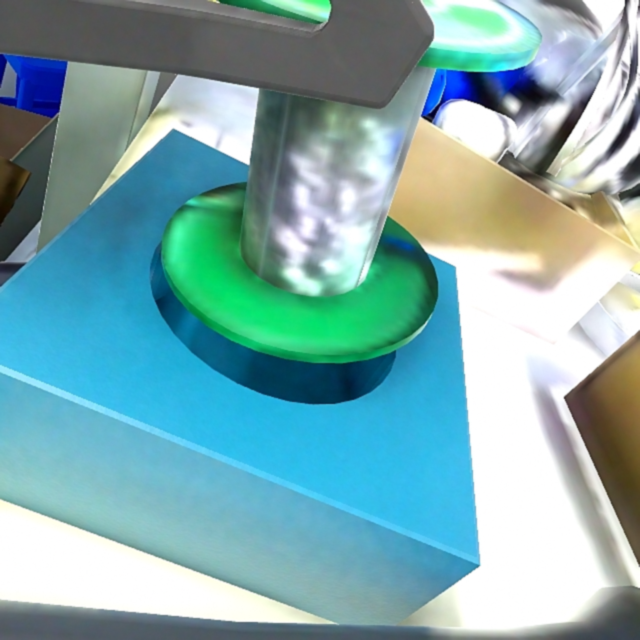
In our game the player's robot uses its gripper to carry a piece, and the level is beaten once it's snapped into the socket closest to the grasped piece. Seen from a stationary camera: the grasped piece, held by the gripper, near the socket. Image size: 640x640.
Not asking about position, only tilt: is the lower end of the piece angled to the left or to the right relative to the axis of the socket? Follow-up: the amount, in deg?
12° right

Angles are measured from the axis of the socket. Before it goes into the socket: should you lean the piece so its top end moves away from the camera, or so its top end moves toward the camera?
away

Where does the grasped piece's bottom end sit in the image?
(303, 261)

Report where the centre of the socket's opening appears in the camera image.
(282, 297)

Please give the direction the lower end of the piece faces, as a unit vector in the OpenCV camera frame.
[-0.20, 0.72, 0.66]

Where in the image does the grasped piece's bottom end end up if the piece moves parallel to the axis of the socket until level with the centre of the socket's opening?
(283, 299)
